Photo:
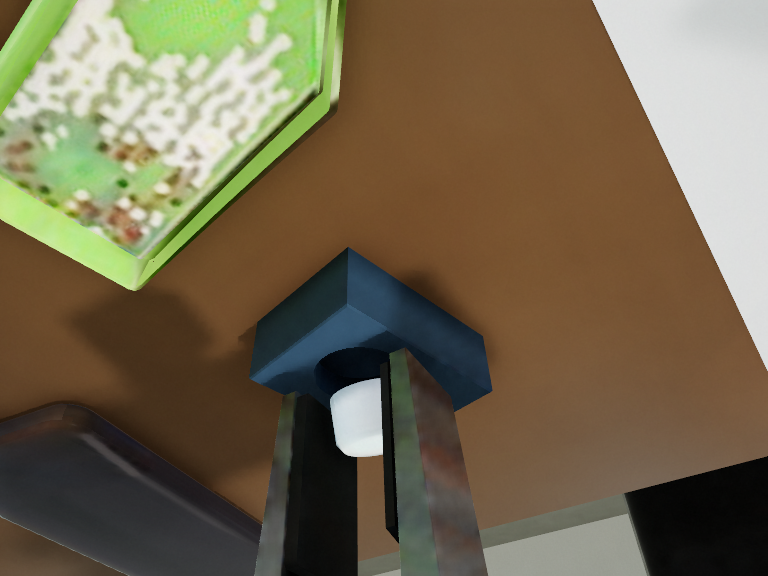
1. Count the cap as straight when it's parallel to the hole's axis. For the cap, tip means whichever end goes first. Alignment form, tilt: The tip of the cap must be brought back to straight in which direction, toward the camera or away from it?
The tip must be brought back 14° away from the camera.

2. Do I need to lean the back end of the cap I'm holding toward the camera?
Yes.

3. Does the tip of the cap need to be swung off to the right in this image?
Yes.

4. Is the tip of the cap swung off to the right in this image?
No.

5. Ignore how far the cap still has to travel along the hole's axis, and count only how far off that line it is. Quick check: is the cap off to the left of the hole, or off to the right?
It's off to the right.
